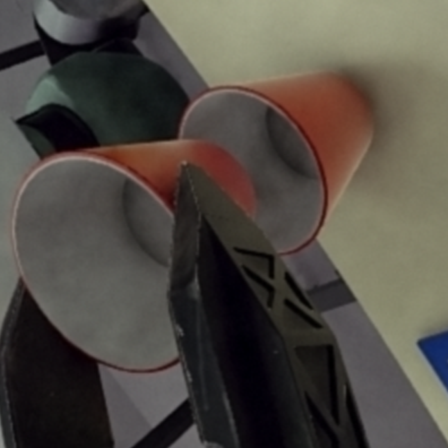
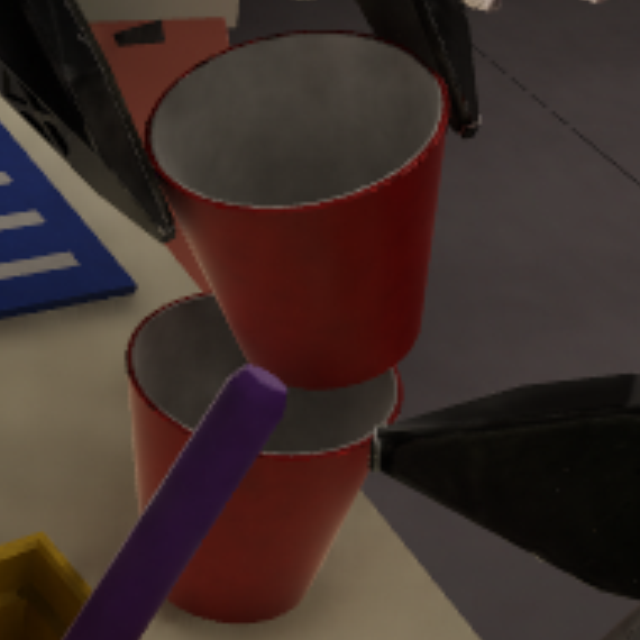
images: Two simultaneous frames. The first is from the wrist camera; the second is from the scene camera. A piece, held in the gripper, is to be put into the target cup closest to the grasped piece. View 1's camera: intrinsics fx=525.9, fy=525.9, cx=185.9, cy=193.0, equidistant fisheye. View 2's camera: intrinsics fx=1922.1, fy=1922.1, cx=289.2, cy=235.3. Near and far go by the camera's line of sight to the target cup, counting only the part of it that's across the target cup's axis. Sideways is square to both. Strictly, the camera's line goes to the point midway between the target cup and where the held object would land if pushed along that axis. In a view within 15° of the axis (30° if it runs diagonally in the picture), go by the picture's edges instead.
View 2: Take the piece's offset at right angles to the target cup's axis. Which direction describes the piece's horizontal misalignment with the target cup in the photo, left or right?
Right
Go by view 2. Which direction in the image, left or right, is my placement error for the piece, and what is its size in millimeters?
Right, 10 mm
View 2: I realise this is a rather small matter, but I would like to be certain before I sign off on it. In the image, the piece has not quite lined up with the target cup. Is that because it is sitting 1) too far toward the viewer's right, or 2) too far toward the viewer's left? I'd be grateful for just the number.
1
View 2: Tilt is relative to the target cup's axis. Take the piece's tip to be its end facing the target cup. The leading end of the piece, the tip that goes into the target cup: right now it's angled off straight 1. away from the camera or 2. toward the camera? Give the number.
1
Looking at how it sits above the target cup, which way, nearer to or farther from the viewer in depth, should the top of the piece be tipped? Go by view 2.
Away from the viewer
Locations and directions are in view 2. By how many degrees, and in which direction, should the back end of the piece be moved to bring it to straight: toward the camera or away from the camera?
9°, away from the camera
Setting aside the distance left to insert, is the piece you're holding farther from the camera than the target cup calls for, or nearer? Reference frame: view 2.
Farther
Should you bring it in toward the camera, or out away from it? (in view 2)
In toward the camera
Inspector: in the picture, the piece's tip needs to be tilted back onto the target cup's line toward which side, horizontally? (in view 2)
Left
